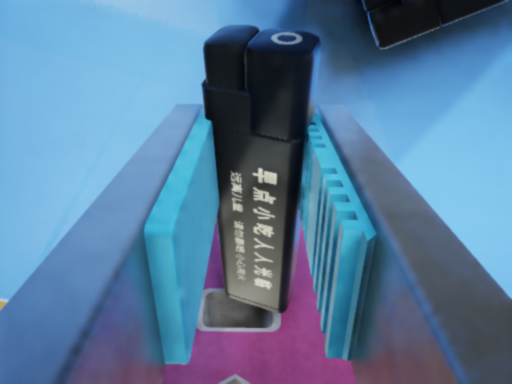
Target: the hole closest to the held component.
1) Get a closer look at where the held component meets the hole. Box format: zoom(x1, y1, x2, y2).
zoom(100, 104, 380, 384)
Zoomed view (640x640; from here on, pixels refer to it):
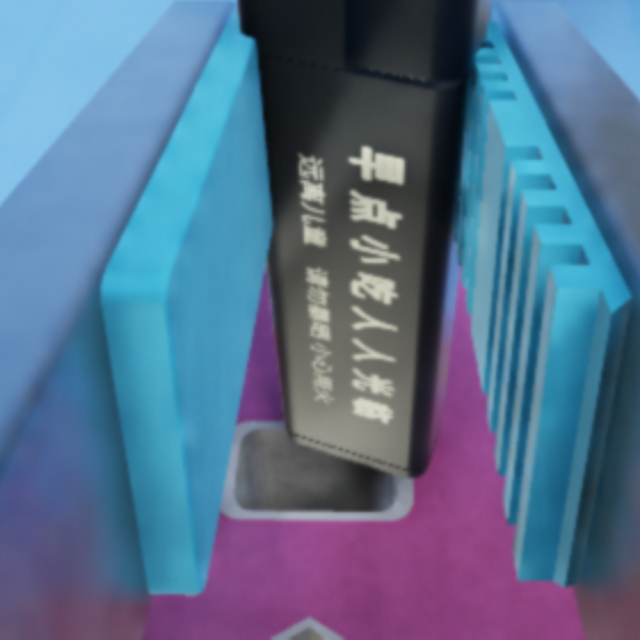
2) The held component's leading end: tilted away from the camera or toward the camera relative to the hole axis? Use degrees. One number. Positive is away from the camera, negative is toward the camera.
1.0
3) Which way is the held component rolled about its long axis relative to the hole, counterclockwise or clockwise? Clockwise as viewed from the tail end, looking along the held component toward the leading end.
Clockwise
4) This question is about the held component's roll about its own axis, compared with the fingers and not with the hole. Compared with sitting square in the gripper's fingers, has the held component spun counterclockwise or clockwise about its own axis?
Clockwise
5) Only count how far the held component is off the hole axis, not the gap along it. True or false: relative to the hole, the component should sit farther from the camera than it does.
False
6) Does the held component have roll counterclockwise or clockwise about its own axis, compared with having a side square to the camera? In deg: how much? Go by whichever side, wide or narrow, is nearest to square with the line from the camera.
Clockwise, 19.2 degrees
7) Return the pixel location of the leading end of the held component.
x=363, y=429
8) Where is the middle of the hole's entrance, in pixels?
x=316, y=468
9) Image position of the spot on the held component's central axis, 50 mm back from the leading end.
x=363, y=142
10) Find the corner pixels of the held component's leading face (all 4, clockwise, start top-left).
x=309, y=377, x=445, y=417, x=423, y=487, x=279, y=440
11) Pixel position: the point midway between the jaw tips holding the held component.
x=363, y=116
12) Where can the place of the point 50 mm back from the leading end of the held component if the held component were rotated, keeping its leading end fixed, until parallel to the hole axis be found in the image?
x=364, y=137
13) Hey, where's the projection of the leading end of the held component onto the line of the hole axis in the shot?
x=316, y=463
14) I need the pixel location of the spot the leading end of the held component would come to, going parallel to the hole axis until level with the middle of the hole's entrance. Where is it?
x=363, y=434
